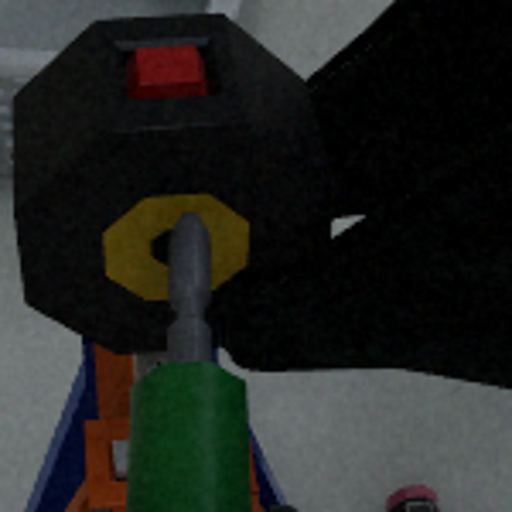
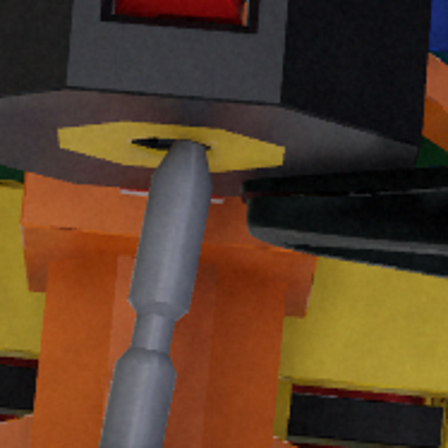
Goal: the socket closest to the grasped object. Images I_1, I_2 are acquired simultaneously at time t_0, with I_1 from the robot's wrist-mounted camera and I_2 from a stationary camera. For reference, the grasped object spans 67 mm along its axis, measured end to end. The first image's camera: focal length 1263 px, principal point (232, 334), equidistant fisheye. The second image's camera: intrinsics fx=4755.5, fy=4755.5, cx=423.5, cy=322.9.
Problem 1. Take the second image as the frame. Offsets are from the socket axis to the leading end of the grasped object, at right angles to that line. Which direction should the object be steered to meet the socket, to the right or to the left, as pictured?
It should be steered to the left.
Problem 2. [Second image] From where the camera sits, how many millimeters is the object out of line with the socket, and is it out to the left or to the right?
1.8 mm, to the right
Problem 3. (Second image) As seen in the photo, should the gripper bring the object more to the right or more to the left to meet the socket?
It should bring it more to the left.
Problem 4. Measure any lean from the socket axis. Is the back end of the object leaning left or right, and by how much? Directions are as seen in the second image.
Left, 6.7°
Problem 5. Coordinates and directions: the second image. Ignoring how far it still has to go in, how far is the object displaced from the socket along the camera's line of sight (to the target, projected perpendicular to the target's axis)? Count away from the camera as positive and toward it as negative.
-7.0 mm
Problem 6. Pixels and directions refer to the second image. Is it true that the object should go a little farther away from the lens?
Yes
